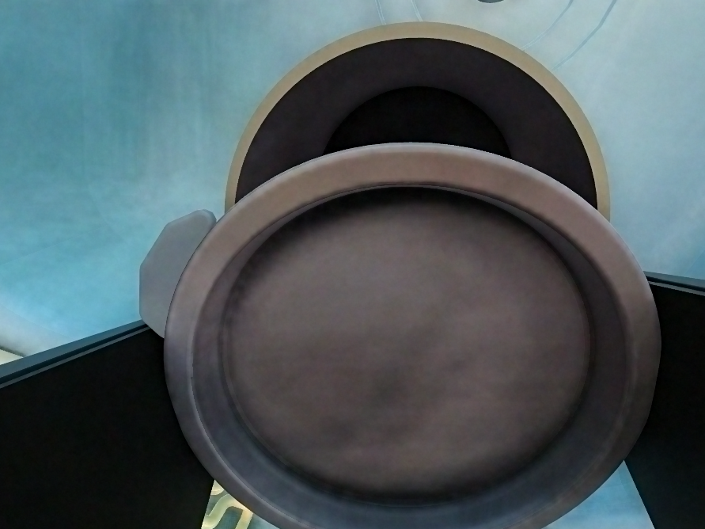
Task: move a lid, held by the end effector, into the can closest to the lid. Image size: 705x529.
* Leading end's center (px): [400, 371]
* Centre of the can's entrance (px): [403, 251]
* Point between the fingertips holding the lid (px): [392, 297]
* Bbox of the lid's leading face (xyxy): [218, 180, 591, 501]
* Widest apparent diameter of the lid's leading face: 374 px
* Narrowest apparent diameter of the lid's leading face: 320 px
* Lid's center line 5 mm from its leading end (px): [401, 390]
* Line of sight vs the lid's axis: 33.4 degrees
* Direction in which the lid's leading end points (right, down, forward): [0.05, -0.39, 0.92]
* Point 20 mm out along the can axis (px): [394, 302]
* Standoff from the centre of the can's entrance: 11.3 mm
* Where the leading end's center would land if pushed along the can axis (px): [404, 335]
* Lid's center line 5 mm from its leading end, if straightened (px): [398, 391]
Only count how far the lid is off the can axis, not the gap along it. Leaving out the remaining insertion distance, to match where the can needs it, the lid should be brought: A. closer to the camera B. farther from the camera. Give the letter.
A
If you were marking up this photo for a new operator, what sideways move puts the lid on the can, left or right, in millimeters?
Left, 1.9 mm
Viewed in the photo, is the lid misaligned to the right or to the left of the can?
Right
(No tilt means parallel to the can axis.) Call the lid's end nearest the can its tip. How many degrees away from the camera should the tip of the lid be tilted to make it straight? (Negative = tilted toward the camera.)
-2.7°
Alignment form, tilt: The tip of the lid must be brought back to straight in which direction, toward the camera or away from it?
The tip must be brought back 2.7° toward the camera.
